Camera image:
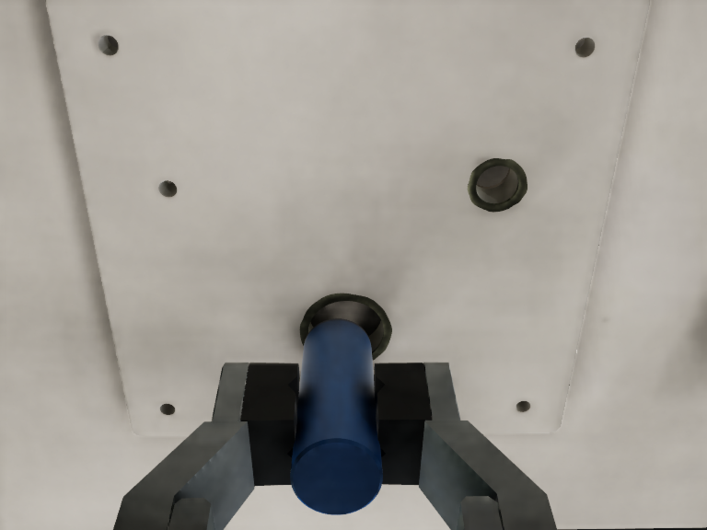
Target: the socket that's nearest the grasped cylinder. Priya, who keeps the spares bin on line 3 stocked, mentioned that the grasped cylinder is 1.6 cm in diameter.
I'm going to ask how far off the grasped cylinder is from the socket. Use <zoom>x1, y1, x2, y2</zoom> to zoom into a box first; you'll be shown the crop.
<zoom>140, 180, 490, 530</zoom>
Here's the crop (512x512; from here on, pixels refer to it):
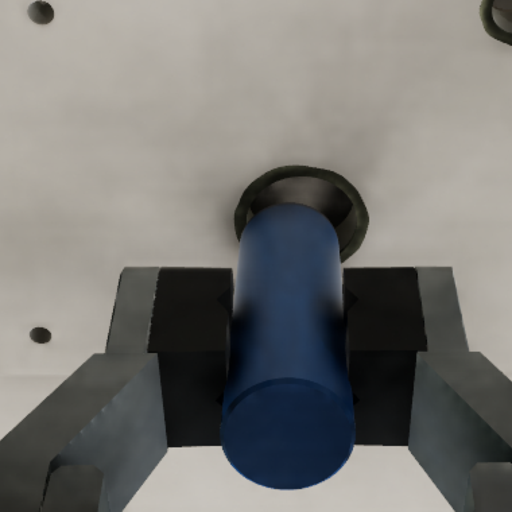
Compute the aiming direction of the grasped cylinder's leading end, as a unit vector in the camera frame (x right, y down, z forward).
[-0.02, -0.35, 0.94]
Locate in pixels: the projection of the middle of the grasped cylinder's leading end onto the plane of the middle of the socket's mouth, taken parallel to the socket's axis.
(289, 239)
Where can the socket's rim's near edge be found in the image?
(301, 176)
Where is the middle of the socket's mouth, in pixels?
(301, 222)
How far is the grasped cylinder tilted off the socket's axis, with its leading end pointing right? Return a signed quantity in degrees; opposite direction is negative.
0
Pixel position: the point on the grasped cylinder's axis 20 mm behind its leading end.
(288, 310)
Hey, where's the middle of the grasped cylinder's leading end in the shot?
(289, 245)
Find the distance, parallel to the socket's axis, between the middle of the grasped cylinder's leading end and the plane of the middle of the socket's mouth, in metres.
0.0018 m
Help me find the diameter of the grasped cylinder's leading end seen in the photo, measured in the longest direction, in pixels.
99
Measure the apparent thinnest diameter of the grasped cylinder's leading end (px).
88
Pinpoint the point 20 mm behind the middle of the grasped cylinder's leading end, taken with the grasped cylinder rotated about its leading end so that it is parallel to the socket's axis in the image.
(289, 329)
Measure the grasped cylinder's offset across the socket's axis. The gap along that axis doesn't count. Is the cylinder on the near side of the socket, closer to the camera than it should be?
No
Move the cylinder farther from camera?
No
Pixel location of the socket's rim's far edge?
(302, 266)
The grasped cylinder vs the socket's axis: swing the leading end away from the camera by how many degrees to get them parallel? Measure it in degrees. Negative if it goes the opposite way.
-10
